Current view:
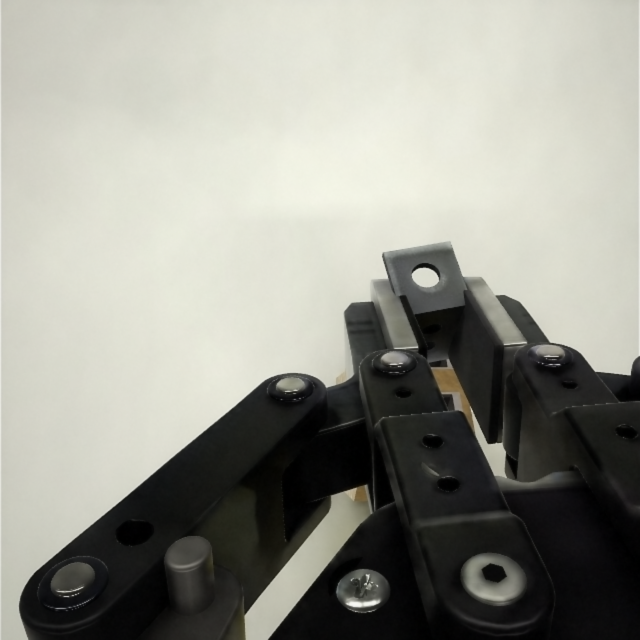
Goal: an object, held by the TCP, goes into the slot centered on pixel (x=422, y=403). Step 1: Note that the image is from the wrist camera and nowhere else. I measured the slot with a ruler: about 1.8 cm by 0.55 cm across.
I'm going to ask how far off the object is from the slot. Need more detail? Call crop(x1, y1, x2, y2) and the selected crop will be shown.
crop(320, 210, 550, 440)
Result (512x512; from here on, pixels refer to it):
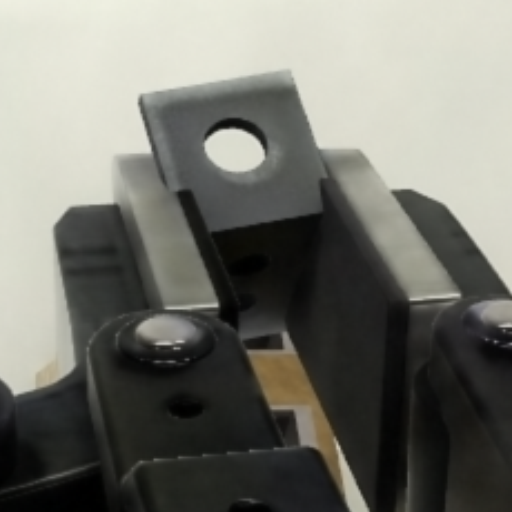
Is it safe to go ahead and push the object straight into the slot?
No. Swing the object's rear end 7° further from the camera, pivoting on its leading end. Turn it 9° clockwise, as seen from its rear end. Shift the object 4.0 mm to the right and 6.0 mm further from the camera. Then guide it straight in.
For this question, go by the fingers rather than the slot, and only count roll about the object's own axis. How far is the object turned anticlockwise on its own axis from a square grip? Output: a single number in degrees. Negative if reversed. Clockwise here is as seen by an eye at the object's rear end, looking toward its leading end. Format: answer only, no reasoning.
+8
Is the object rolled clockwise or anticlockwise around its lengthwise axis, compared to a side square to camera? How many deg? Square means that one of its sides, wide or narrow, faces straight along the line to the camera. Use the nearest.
anticlockwise, 30°
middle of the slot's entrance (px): [227, 429]
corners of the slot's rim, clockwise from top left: [154, 411], [294, 409], [300, 448], [159, 450]
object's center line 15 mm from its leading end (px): [240, 266]
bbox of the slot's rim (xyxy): [154, 409, 300, 450]
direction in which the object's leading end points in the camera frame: [-0.01, 0.48, 0.88]
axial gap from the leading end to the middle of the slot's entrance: 29.7 mm
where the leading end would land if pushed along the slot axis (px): [184, 459]
